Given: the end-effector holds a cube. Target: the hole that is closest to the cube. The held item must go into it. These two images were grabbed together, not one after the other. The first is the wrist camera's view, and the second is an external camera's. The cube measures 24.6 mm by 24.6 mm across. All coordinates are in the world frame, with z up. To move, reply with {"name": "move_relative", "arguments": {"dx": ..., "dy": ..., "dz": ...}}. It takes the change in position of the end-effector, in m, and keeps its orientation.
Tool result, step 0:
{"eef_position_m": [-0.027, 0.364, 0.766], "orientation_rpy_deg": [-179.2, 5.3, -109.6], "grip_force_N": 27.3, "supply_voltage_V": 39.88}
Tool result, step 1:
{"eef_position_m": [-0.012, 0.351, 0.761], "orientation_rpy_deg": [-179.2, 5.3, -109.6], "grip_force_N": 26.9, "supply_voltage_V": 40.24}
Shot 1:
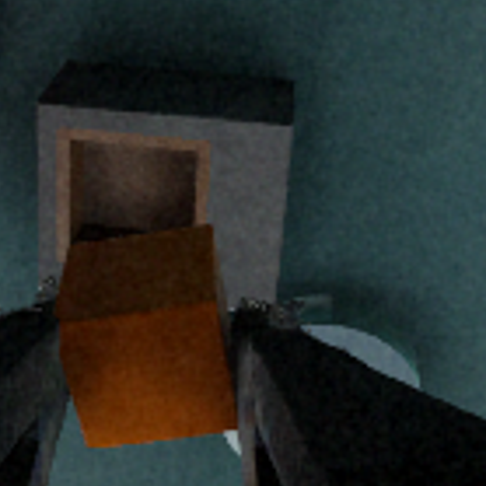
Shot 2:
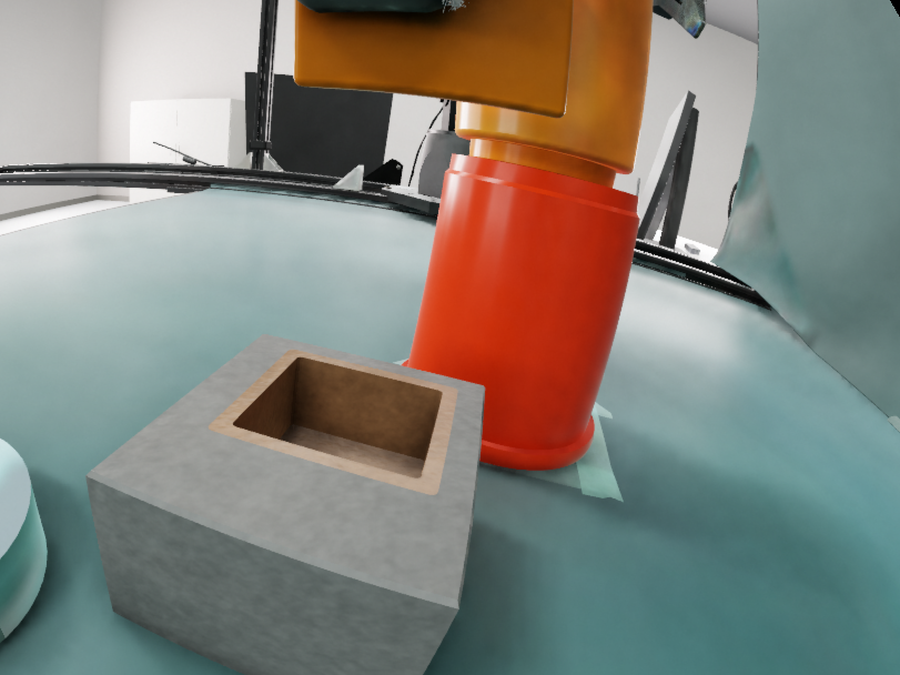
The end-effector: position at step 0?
[-0.027, 0.364, 0.766]
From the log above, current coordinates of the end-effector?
[-0.012, 0.351, 0.761]
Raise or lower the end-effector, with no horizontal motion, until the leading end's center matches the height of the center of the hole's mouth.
{"name": "move_relative", "arguments": {"dx": 0.000, "dy": 0.000, "dz": -0.046}}
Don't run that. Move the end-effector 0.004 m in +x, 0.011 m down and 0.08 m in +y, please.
{"name": "move_relative", "arguments": {"dx": 0.004, "dy": 0.080, "dz": -0.011}}
